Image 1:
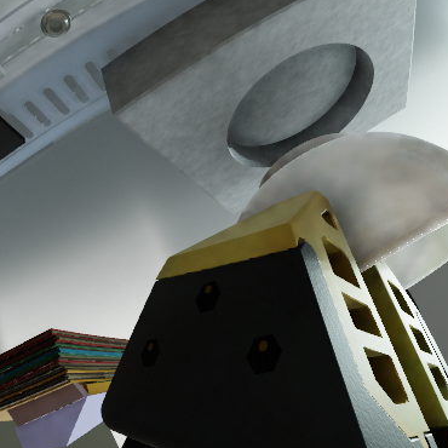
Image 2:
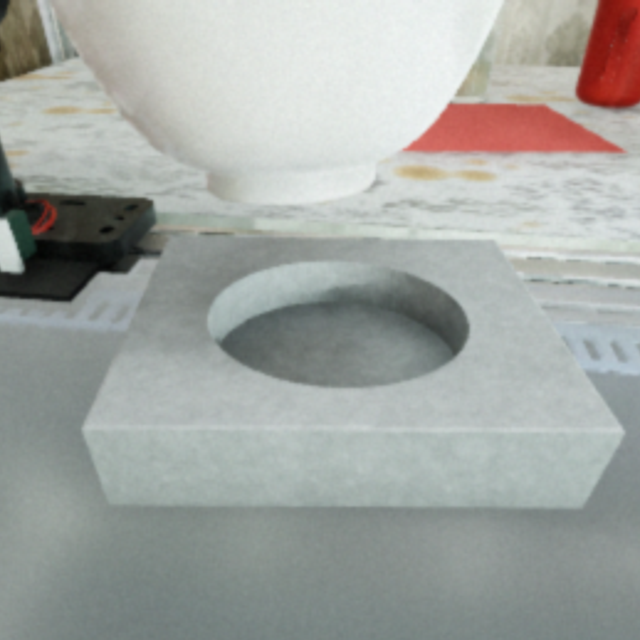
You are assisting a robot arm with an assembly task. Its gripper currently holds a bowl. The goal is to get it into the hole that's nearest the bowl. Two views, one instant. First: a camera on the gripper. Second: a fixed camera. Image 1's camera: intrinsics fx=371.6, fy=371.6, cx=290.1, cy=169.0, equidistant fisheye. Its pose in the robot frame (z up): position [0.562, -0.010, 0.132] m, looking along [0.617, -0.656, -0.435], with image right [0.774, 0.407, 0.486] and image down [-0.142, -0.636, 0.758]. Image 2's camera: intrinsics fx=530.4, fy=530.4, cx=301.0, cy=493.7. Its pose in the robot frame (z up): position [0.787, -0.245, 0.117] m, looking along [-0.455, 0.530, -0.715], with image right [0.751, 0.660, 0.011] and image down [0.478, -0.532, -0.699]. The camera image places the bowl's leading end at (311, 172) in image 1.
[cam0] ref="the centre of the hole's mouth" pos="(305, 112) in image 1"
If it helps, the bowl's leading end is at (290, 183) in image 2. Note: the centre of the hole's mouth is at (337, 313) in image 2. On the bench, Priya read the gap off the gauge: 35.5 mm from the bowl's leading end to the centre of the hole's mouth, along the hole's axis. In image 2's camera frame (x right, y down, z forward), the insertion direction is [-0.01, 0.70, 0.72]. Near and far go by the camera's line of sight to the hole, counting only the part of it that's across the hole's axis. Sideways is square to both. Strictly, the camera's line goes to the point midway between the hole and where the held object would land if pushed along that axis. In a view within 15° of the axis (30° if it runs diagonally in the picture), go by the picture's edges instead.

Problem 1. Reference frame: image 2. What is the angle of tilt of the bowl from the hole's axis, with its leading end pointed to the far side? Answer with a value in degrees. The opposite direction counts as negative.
-3

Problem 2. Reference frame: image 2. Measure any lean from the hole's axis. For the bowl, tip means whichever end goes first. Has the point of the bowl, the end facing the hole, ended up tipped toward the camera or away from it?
Toward the camera

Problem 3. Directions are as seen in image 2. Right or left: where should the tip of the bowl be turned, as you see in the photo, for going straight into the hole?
left

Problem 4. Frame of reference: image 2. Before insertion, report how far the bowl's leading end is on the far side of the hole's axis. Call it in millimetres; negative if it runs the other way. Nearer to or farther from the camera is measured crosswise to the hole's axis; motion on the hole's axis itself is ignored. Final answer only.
11.6

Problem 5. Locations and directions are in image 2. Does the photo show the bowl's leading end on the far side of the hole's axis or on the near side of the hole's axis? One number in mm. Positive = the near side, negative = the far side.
-11.6

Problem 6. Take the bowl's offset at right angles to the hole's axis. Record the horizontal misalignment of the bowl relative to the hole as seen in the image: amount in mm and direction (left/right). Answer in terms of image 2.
16.1 mm left

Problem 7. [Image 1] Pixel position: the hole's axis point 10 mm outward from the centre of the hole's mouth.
(315, 126)

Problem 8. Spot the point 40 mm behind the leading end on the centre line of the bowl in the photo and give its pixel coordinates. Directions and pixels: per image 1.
(357, 251)

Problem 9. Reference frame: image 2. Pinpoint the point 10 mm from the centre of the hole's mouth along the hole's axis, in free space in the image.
(339, 284)

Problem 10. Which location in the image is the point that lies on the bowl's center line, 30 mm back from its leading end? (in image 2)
(284, 54)

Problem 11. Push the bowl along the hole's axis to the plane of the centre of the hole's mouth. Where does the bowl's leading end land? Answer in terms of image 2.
(291, 296)

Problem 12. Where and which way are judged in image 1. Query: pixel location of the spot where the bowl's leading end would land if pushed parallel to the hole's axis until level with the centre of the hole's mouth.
(273, 116)
